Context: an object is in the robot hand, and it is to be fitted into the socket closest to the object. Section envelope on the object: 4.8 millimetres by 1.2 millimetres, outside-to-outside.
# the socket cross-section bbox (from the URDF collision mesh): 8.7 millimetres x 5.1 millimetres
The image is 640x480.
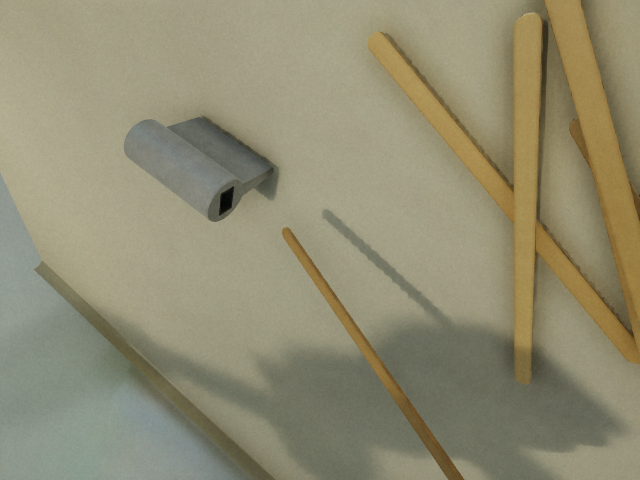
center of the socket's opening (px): (226, 201)
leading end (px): (283, 228)
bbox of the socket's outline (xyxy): [220, 188, 232, 213]
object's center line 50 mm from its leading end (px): (377, 364)
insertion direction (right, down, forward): [-0.79, -0.57, 0.21]
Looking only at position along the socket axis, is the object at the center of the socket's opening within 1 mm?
no
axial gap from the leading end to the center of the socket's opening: 22 mm
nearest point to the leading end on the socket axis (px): (276, 238)
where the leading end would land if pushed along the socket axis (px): (232, 191)
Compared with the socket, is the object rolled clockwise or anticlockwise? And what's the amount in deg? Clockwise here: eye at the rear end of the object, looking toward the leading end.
Unclear from this view: probably between 15.0° clockwise and 17.0° anticlockwise. I'd look again from closer, or from another side.
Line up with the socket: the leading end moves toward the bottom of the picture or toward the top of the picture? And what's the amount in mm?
down, 4 mm
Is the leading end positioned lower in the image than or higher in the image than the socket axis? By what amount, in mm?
higher, 4 mm
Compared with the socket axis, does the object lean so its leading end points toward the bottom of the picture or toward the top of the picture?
up
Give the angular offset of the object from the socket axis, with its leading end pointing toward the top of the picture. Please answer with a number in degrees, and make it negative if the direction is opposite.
17.9
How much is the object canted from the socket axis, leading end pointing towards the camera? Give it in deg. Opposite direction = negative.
-6.4
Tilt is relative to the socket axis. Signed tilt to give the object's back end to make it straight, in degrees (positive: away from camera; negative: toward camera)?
+6.4°
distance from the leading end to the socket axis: 4 mm
